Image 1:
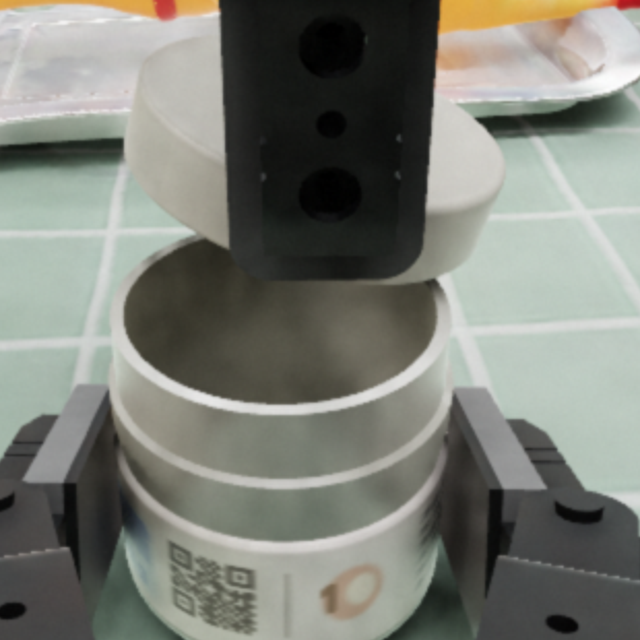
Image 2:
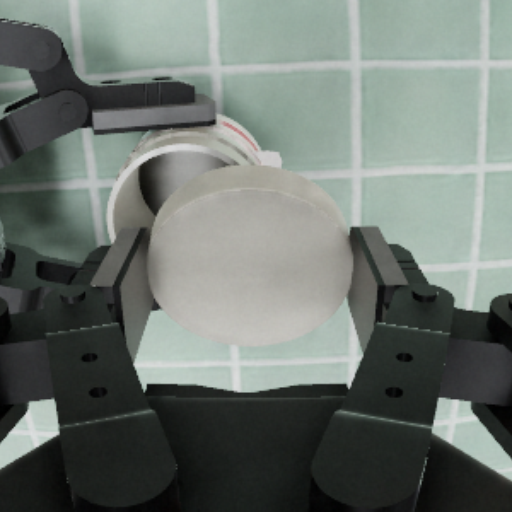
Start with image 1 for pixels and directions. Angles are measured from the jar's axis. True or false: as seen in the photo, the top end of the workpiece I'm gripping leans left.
False
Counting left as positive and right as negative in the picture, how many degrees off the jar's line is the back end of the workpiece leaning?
-15°
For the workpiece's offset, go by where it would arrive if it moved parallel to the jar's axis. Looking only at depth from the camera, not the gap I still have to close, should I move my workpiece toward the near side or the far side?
Toward the near side.
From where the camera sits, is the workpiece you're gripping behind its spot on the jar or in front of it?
Behind
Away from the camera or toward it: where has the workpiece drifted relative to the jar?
Away from it
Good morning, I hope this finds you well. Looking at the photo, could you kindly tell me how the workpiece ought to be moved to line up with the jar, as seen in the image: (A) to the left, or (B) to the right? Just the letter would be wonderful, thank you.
A
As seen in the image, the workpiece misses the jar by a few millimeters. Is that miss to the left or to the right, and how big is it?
To the right, 3 mm
